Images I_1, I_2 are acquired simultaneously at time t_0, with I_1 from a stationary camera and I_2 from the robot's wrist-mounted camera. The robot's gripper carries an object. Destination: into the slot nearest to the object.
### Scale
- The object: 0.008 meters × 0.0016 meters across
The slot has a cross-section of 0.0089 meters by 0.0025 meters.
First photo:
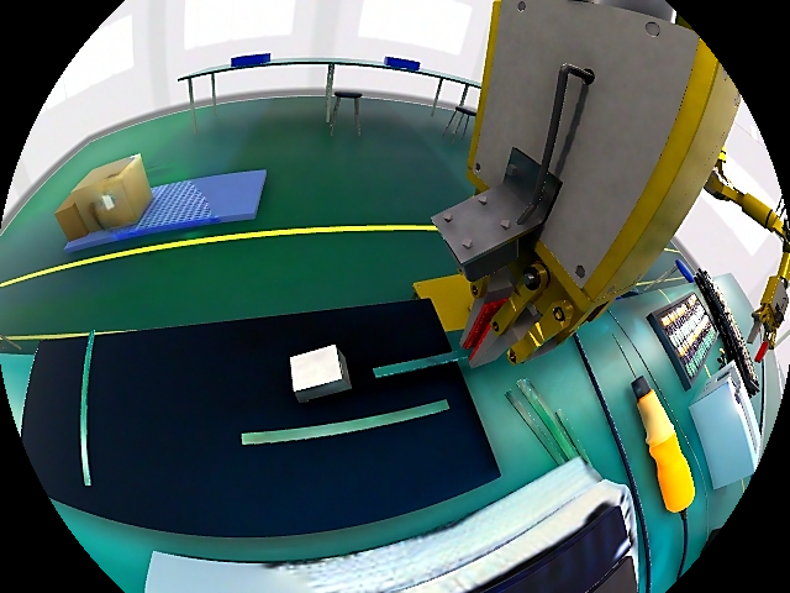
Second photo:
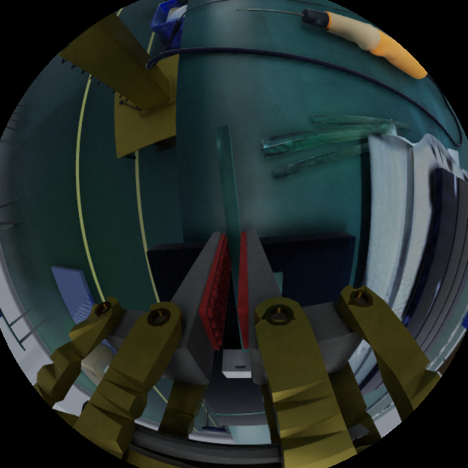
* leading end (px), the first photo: (374, 373)
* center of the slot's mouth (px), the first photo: (341, 368)
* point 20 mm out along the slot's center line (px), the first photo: (370, 359)
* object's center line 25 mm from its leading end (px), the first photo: (409, 366)
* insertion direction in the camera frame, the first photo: [-0.95, 0.30, -0.05]
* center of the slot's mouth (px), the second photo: (240, 367)
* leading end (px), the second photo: (247, 351)
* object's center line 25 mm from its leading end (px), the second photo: (244, 329)
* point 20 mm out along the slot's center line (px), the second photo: (238, 361)
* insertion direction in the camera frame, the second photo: [0.09, 0.84, 0.53]
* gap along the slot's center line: 18.8 mm
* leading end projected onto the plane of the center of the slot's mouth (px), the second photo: (247, 357)
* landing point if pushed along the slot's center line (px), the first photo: (347, 381)
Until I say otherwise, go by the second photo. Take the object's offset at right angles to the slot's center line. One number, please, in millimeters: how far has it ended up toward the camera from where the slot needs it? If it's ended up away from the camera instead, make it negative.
-7.6 mm
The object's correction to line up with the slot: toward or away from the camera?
Toward
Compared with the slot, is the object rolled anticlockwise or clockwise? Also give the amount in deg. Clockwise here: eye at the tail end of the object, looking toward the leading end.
Unclear from this view: somewhere between 42° clockwise and 14° clockwise. A closer look or another angle would help.
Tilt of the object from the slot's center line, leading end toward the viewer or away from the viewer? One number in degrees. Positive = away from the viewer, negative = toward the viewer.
-21
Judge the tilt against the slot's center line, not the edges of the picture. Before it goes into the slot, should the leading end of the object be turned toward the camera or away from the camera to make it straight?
away
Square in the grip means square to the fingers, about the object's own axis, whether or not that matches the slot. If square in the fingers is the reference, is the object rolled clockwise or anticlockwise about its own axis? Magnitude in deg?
Unclear from this view: somewhere between 39° clockwise and 11° clockwise. A closer look or another angle would help.
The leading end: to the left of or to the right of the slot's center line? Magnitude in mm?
7.7 mm right
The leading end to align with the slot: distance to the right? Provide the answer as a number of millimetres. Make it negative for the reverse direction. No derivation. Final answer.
-7.7
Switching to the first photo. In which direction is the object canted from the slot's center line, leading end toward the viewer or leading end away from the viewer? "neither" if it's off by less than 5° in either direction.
toward
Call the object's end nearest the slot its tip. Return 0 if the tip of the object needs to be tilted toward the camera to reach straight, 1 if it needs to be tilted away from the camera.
1
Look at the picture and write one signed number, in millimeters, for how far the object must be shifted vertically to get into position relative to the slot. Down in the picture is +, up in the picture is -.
-9.3 mm
